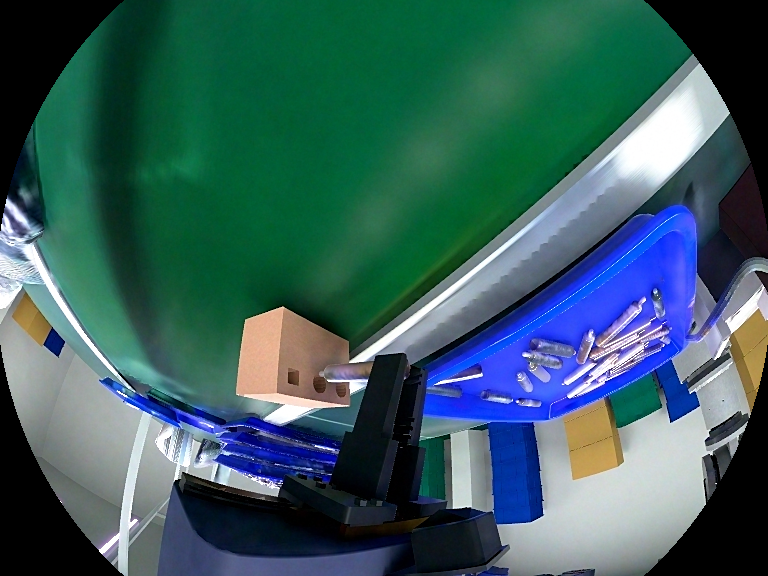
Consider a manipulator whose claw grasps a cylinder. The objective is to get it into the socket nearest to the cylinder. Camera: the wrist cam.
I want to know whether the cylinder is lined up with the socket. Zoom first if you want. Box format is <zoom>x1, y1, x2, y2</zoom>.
<zoom>310, 320, 410, 420</zoom>
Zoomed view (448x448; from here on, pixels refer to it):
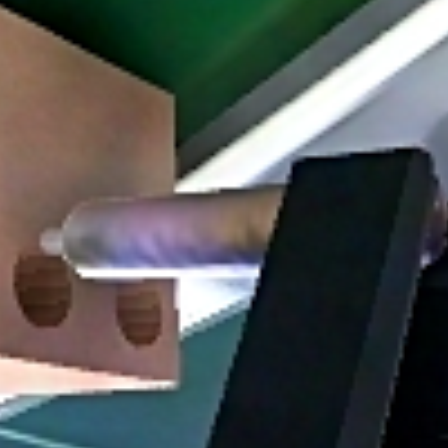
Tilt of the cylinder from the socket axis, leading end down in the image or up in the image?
Up
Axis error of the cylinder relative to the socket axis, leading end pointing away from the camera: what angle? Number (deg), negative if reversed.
15
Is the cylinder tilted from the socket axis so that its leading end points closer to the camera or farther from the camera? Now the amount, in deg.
15 degrees farther
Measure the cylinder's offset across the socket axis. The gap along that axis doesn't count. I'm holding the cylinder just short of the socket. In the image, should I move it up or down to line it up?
down
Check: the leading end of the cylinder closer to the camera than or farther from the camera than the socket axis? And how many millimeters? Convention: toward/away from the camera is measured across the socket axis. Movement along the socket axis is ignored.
1.9 mm farther
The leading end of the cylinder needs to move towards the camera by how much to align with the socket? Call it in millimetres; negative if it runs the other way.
1.9
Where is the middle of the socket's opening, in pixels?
(43, 285)
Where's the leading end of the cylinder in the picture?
(47, 241)
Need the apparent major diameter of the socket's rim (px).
89
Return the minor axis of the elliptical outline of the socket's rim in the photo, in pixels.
56
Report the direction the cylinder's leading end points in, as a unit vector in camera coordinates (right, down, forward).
[-0.77, 0.25, 0.59]
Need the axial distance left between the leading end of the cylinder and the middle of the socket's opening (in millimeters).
0.5
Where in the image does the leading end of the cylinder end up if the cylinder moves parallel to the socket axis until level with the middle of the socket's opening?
(45, 241)
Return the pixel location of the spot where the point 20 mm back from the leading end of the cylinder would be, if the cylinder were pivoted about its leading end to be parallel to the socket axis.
(164, 224)
